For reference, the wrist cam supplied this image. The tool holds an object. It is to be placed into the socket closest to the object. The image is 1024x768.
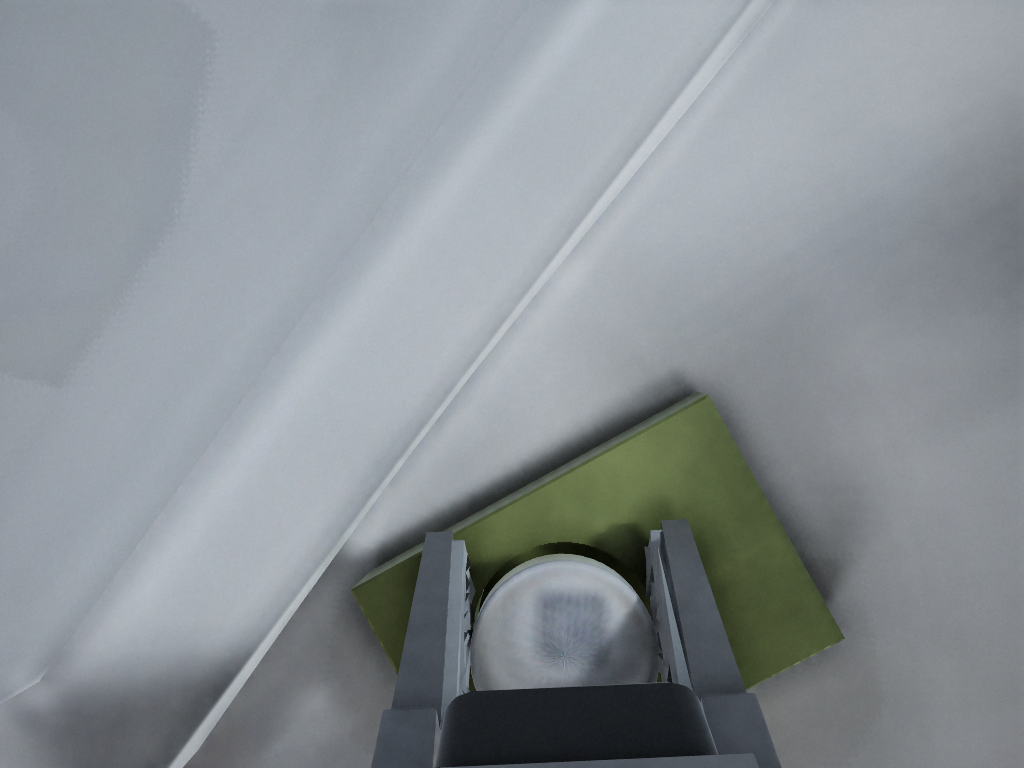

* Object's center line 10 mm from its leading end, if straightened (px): (561, 660)
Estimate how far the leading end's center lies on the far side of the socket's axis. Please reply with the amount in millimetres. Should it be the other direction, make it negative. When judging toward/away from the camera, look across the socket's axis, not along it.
0
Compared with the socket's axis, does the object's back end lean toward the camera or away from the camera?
Toward
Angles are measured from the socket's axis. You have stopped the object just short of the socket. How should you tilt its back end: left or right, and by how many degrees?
Left, 2°
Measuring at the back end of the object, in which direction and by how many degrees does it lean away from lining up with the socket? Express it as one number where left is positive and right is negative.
-2°
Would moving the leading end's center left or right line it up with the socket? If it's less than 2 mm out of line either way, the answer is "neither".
neither
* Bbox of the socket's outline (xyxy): [473, 542, 657, 725]
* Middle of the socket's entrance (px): (564, 634)
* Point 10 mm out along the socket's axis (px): (563, 650)
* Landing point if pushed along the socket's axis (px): (564, 632)
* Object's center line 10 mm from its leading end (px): (564, 652)
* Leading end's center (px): (562, 643)
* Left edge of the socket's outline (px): (473, 623)
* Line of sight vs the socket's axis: 15 degrees
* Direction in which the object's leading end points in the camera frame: [0.03, 0.11, 0.99]
